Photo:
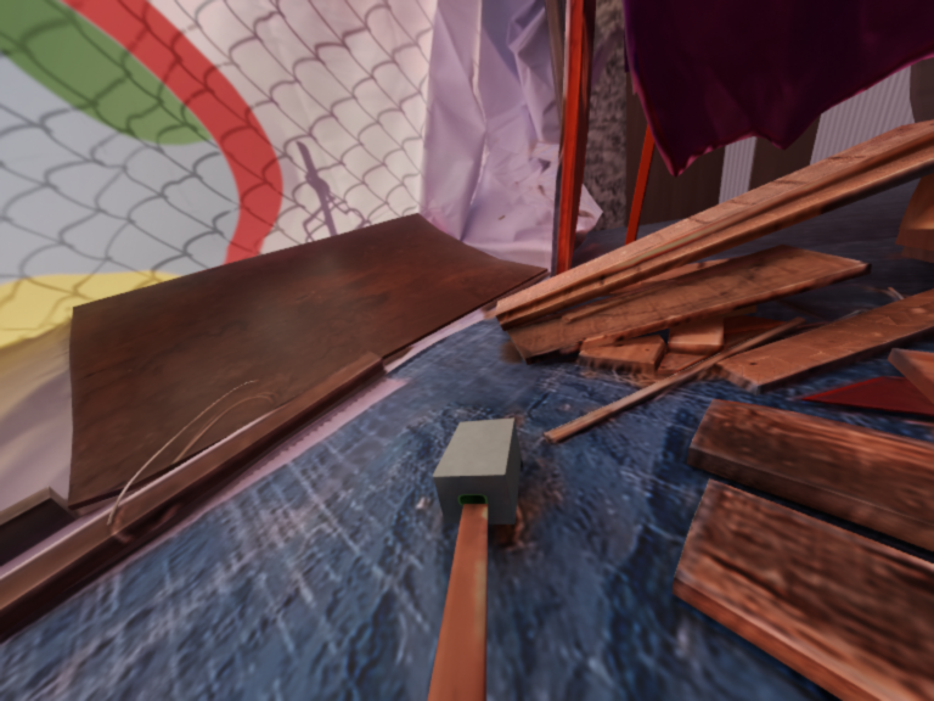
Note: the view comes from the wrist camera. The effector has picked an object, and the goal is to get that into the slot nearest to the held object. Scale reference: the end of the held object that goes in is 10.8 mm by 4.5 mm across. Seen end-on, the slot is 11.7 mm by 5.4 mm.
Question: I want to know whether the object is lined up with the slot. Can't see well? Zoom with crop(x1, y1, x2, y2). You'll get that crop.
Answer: crop(420, 470, 570, 620)
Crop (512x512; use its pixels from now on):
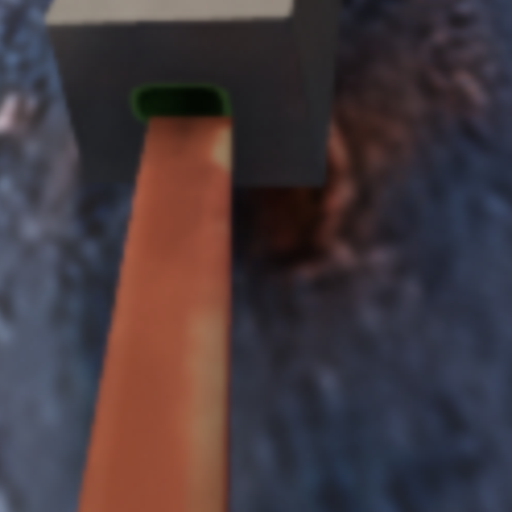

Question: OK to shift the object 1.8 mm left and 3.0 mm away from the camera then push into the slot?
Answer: Not yet. Tilt the object's rear end 4.5° left and 15.4° away from the camera, pivoting on its leading end. Turn it 6.7° counterclockwise, as seen from its rear end. Then make that move, and push it straight in.
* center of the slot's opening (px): (179, 104)
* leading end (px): (190, 119)
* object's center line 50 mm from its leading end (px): (154, 465)
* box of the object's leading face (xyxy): [149, 114, 232, 123]
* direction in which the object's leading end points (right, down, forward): [0.09, -0.03, 1.00]
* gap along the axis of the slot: 4.9 mm
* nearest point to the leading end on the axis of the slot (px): (172, 132)
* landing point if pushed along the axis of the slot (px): (198, 91)
